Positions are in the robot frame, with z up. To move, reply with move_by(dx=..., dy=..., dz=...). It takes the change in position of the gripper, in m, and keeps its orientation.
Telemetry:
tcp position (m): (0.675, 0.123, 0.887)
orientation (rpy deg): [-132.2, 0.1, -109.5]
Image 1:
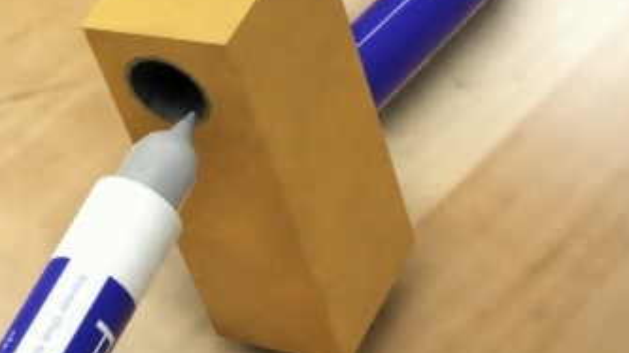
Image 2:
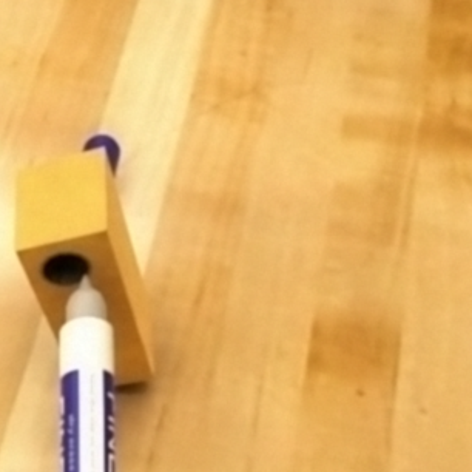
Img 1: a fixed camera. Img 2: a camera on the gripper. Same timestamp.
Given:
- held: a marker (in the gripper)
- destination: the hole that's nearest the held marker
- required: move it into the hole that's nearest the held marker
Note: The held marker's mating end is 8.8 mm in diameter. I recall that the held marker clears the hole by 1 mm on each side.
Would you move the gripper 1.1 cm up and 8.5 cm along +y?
move_by(dx=0.000, dy=0.085, dz=0.011)
